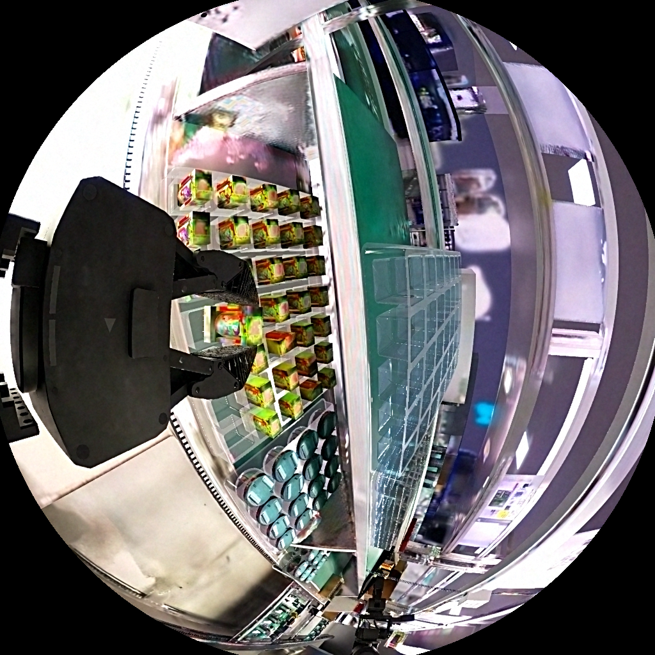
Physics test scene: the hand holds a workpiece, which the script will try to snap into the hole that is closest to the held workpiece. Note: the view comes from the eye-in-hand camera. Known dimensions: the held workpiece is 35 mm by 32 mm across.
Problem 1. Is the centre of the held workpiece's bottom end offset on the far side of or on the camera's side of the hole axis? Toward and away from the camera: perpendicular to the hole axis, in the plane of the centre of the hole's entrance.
camera's side
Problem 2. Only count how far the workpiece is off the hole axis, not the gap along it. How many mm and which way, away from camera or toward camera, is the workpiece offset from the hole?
2.9 mm toward the camera.
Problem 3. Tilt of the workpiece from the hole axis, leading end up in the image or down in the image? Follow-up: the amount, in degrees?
down, 2°
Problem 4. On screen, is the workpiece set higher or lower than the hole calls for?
higher
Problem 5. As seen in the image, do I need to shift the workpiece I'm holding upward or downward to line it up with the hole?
downward
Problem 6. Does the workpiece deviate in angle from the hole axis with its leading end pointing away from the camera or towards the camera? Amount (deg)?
towards, 10°
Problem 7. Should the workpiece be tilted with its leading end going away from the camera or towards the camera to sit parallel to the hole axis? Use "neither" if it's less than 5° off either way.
away
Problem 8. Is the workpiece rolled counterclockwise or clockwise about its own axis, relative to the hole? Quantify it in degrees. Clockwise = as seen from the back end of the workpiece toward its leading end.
clockwise, 14°
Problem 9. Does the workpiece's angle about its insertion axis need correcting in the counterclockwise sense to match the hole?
Yes.
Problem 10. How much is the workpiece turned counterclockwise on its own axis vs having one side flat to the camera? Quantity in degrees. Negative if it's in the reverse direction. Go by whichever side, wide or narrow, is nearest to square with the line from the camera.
3
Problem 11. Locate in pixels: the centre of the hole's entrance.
(208, 327)
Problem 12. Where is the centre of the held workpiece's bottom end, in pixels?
(214, 323)
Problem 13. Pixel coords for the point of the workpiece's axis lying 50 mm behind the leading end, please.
(253, 325)
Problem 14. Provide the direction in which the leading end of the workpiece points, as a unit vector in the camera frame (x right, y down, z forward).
[-0.93, -0.04, 0.38]
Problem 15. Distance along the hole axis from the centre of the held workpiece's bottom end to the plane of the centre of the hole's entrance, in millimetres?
18.3 mm
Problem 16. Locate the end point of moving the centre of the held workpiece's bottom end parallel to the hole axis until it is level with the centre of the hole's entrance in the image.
(206, 322)
